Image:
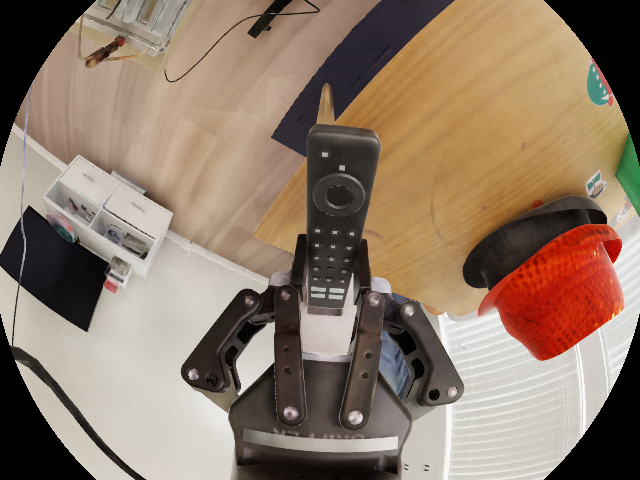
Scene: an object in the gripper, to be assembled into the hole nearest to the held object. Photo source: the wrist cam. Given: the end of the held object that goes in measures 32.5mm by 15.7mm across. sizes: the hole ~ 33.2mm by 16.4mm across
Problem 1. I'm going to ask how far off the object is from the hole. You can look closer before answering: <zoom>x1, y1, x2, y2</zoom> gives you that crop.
<zoom>230, 220, 360, 350</zoom>
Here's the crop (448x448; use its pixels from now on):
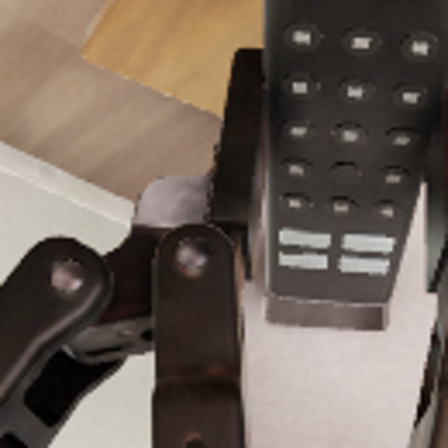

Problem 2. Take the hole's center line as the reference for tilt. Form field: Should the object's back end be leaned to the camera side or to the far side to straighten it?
The back end should be leaned 7° to the camera side.

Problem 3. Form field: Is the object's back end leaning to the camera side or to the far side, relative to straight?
The back end leans 7° to the far side.

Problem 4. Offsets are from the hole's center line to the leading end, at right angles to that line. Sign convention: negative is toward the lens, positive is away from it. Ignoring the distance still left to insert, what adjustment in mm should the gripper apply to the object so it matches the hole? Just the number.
-4.5

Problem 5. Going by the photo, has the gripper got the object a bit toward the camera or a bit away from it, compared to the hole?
A bit away from the camera, 4.5 mm.

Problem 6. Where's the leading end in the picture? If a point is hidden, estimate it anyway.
(330, 280)

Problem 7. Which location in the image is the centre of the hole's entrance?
(327, 299)

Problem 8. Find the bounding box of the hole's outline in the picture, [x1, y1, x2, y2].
[261, 266, 391, 332]

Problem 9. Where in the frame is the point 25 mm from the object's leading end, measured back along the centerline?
(336, 230)

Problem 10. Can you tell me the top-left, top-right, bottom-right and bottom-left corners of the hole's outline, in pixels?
(266, 266), (391, 273), (390, 332), (261, 324)

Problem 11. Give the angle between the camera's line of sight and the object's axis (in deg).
29°

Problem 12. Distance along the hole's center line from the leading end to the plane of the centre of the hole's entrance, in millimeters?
Can't tell exactly at this size: probably 0 to 8 mm. A closer look would help.

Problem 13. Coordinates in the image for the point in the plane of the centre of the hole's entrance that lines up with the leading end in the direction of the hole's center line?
(329, 283)

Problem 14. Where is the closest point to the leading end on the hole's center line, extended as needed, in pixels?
(328, 296)
